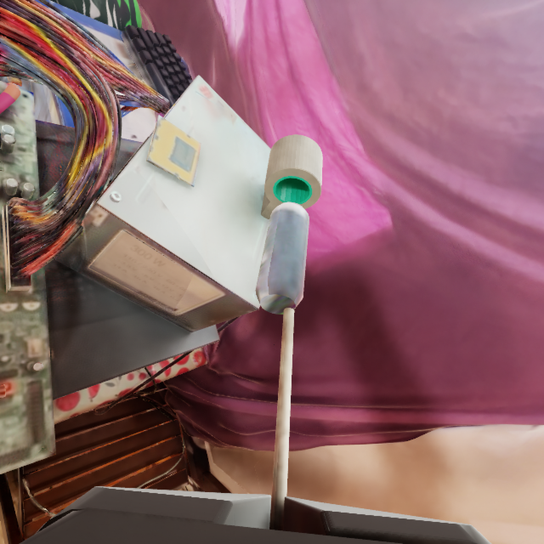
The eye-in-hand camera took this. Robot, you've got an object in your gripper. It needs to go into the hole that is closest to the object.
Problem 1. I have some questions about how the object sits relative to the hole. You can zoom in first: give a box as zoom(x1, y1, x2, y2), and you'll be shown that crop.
zoom(130, 130, 410, 410)
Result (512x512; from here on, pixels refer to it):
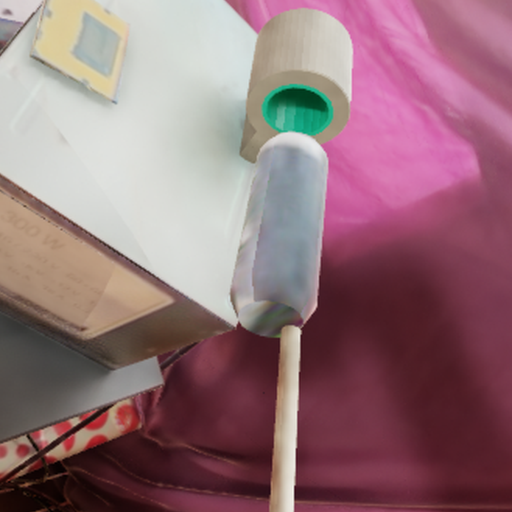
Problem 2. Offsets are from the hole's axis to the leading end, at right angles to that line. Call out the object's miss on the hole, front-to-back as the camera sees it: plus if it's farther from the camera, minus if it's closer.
-15.3 mm
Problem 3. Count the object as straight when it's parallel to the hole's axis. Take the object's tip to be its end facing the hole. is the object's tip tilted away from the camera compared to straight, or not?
yes
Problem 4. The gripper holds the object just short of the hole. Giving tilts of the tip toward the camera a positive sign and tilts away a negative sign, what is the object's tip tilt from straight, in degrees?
-7.8°
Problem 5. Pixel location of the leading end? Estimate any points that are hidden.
[293, 152]
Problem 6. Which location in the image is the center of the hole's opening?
[297, 111]
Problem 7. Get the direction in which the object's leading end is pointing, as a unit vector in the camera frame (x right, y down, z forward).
[0.11, -0.77, 0.63]
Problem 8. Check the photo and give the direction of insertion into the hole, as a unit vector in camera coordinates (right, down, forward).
[0.10, -0.85, 0.52]
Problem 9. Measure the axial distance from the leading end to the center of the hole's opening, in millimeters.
34.0
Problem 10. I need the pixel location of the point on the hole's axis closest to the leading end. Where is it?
[290, 183]
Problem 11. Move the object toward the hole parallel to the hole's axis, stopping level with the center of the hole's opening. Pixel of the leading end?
[301, 79]
